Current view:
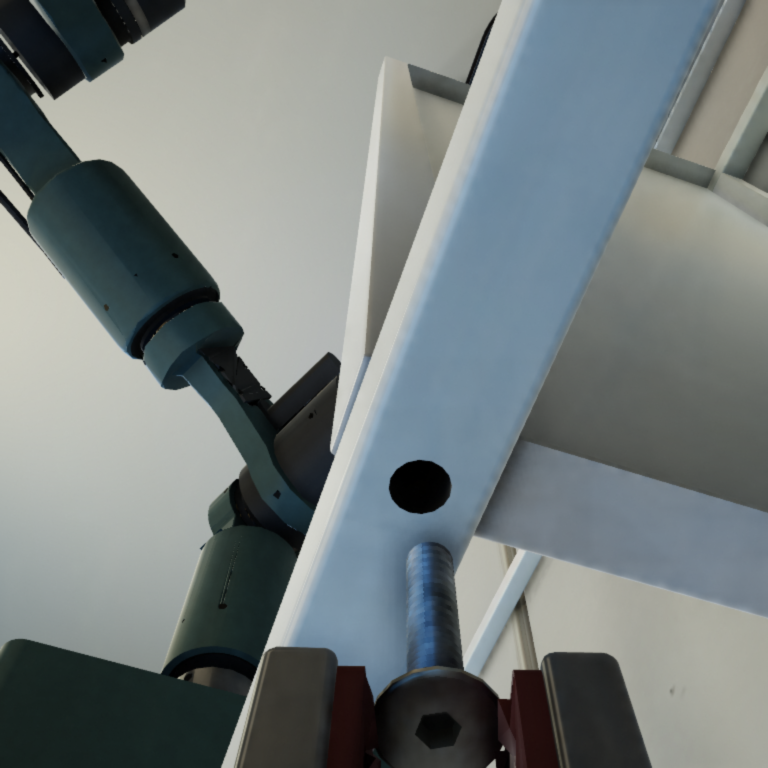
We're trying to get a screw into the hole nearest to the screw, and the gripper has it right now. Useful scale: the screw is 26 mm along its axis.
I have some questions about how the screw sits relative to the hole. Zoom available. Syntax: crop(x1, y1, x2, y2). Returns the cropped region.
crop(140, 348, 560, 768)
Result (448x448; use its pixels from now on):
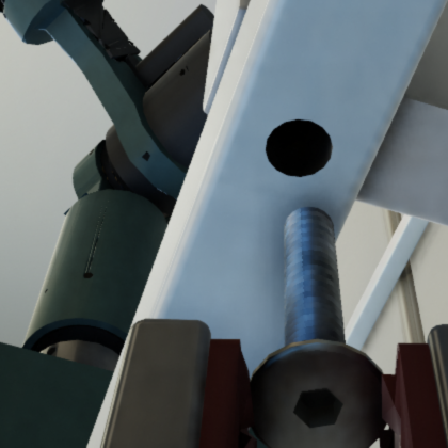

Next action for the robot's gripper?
Tilt the screw's back end 7° further from the camera, pivoting on its leading end. Shift the screw 7 mm nearer to the camera. Then slide it straight in.
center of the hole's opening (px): (299, 148)
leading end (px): (308, 225)
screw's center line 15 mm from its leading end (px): (313, 317)
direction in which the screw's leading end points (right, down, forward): [0.02, -0.31, 0.95]
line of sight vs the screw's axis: 29°
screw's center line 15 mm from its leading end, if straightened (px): (316, 334)
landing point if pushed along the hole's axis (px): (307, 211)
